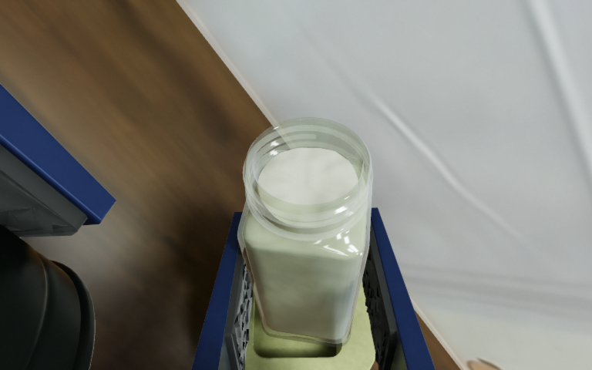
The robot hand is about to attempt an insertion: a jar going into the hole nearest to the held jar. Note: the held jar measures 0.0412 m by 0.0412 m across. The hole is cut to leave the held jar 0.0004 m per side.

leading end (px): (310,298)
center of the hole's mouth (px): (297,311)
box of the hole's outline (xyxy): [251, 269, 343, 358]
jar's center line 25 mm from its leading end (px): (309,275)
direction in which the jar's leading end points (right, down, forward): [0.03, 0.63, 0.78]
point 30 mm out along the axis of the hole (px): (302,290)
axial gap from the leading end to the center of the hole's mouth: 5.9 mm
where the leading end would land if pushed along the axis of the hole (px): (308,302)

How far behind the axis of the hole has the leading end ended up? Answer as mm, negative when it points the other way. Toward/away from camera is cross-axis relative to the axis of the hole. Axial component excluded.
6.0

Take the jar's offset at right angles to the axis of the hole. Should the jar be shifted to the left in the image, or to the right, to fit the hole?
It should be shifted to the left.

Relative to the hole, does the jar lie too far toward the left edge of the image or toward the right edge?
It lies too far toward the right edge.

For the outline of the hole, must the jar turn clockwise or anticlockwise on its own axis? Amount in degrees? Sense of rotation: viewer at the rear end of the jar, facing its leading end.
10.8° anticlockwise

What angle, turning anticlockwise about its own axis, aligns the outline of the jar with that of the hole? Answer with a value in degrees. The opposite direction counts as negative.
10.8

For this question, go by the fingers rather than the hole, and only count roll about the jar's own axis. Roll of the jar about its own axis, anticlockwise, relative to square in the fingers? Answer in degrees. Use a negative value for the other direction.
-10.1

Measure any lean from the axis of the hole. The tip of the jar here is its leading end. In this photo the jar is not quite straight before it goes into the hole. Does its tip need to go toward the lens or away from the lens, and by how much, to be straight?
Away from the lens, 2.8°

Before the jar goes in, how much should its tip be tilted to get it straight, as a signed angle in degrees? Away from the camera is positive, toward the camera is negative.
+2.8°

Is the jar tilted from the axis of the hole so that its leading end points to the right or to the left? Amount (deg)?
7.6° right

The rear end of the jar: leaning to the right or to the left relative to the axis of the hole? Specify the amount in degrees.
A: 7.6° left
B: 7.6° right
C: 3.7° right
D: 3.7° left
A
